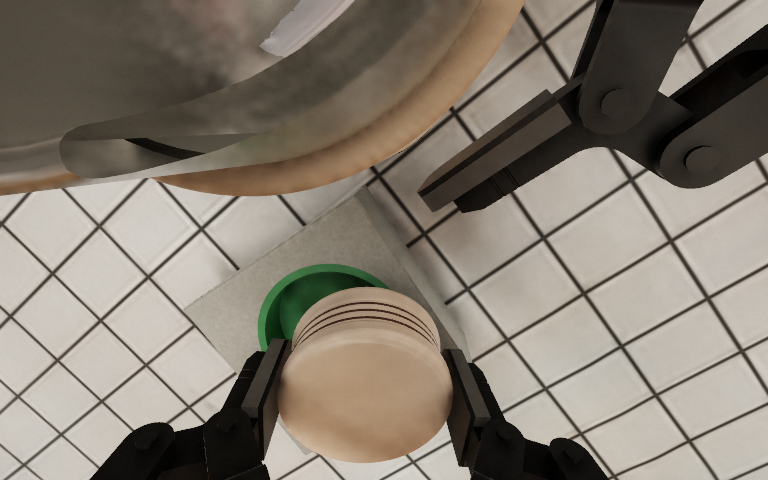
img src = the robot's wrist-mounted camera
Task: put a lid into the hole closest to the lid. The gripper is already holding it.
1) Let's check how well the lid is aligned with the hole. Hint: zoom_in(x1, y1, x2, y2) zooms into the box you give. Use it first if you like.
zoom_in(160, 150, 490, 480)
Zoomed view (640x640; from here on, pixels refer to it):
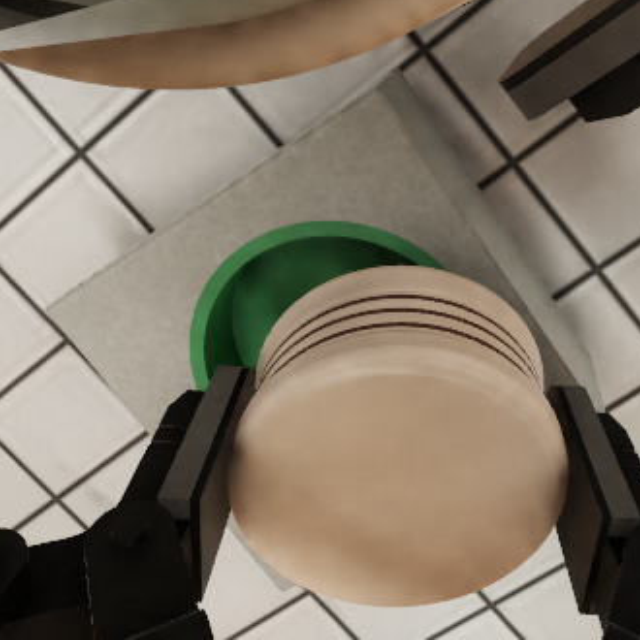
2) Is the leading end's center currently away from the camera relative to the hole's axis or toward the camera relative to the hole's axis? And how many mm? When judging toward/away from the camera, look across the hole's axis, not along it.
toward, 5.1 mm
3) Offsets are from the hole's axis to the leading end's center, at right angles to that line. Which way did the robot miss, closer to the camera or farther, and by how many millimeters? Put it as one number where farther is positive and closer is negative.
-5.1 mm
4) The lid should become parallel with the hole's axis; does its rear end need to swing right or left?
left
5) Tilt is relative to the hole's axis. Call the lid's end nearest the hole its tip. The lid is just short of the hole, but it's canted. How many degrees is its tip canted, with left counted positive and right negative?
+9°
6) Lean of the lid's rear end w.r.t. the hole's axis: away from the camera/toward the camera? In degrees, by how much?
away, 6°
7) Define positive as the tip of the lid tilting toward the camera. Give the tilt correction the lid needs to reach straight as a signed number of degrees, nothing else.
-6
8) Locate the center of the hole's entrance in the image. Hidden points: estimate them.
(337, 365)
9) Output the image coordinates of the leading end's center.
(400, 387)
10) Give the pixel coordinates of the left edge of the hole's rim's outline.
(206, 323)
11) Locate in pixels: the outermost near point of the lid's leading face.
(444, 269)
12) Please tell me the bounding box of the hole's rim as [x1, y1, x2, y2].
[204, 236, 475, 481]
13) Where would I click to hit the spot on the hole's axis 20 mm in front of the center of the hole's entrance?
(317, 415)
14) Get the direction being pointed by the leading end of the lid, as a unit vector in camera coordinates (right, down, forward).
[-0.04, -0.39, 0.92]
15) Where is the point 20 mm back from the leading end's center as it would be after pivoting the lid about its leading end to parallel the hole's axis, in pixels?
(387, 443)
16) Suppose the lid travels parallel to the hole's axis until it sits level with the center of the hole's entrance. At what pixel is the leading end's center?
(405, 367)
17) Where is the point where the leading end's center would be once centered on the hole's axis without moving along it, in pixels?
(329, 384)
